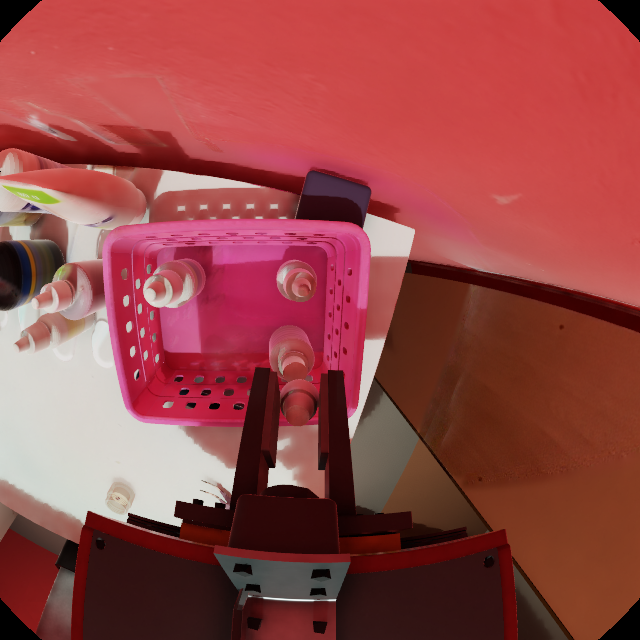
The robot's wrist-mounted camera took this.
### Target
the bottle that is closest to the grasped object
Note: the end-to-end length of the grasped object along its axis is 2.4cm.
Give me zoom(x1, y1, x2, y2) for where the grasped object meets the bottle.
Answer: zoom(220, 340, 340, 460)
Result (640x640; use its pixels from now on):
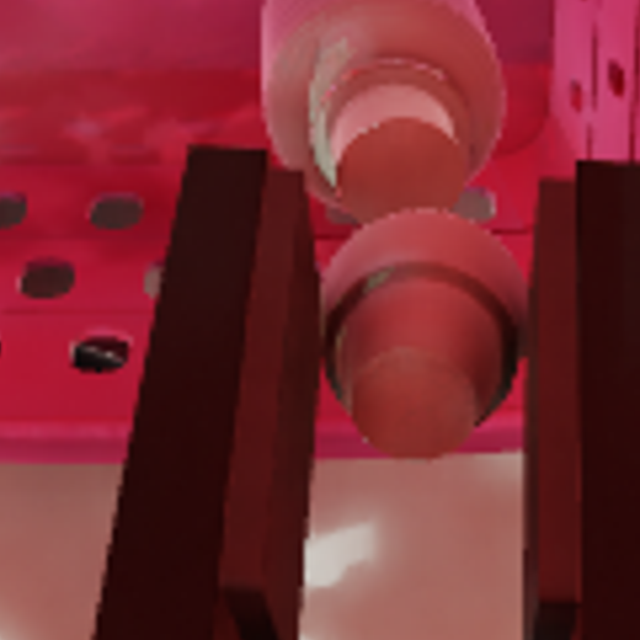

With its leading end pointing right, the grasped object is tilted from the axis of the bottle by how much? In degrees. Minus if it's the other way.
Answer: 6

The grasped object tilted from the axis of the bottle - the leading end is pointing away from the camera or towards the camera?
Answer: away

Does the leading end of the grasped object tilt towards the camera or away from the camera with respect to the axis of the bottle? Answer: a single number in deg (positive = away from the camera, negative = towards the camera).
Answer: 12

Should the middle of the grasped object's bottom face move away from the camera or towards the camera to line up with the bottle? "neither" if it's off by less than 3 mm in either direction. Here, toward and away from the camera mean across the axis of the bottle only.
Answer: neither

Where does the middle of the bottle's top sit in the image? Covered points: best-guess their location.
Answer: (400, 177)

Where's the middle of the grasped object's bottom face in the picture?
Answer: (424, 308)

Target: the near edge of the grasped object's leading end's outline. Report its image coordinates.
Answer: (406, 209)

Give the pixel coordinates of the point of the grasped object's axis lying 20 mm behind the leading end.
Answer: (416, 388)

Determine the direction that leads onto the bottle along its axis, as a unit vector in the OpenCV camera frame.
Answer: [-0.16, -0.25, 0.95]

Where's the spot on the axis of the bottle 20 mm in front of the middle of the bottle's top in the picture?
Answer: (418, 261)

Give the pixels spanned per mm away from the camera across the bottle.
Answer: 8.1

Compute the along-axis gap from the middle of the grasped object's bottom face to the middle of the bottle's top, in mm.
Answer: 29.7 mm

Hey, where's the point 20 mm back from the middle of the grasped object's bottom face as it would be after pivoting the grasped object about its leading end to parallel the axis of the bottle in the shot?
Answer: (450, 427)

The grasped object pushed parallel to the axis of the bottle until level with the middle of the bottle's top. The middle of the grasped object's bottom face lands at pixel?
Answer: (397, 176)
